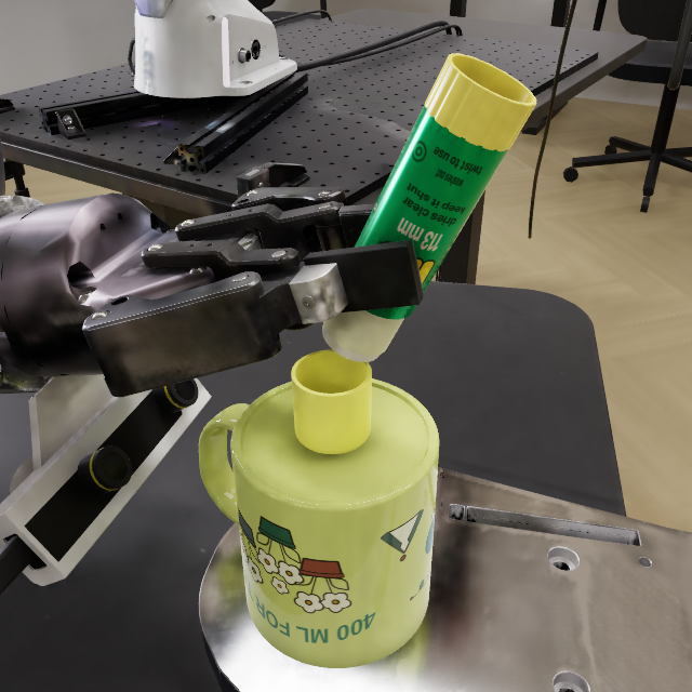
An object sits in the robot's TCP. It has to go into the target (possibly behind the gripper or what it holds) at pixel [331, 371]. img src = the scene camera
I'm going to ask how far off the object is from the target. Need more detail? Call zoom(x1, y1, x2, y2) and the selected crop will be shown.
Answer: zoom(210, 70, 570, 430)
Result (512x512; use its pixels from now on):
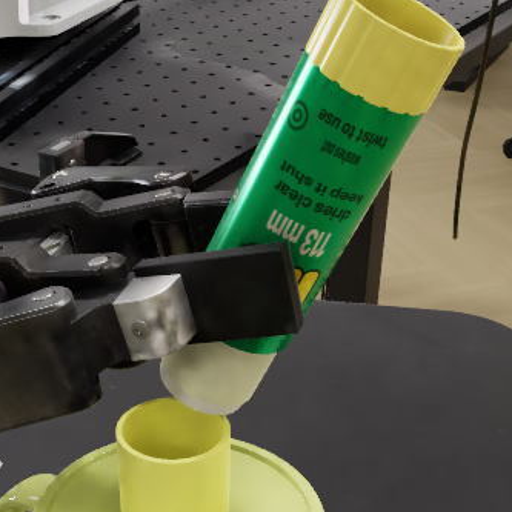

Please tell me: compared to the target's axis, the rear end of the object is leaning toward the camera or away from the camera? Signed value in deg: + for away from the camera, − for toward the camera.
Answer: -7

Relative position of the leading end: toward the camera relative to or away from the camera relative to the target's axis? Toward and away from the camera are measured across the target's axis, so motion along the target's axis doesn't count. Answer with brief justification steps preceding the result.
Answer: Leading end at (200,384), target at (173,428)
Gap along the axis ≈ 7.9 mm
Pushed straight in, it lands at (201,408)
Its miss has a component of 20.0 px away from the camera
Scale that way ≈ 2.08 px/mm
Offset = 20.0 / 2.08 = 9.6 mm
=> Away

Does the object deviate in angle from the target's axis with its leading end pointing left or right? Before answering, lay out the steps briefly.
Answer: Leading end at (200,384)
50 mm back along its center line: (280,237)
If it were straight, that would be at (199,213)
The difference has a component of 79.9 px right
At about 4.08 px/mm, that's 79.9 / 4.08 = 19.6 mm
Its rear end leans asin(19.6 / 50) = 23° that way, so its leading end points left
=> Left

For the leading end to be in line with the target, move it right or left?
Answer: Left

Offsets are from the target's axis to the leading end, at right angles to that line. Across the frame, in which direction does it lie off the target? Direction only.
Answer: right
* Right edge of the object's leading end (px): (242,397)
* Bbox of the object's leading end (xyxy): [158, 353, 242, 416]
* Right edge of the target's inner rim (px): (224,427)
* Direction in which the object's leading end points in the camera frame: [-0.38, 0.71, 0.59]
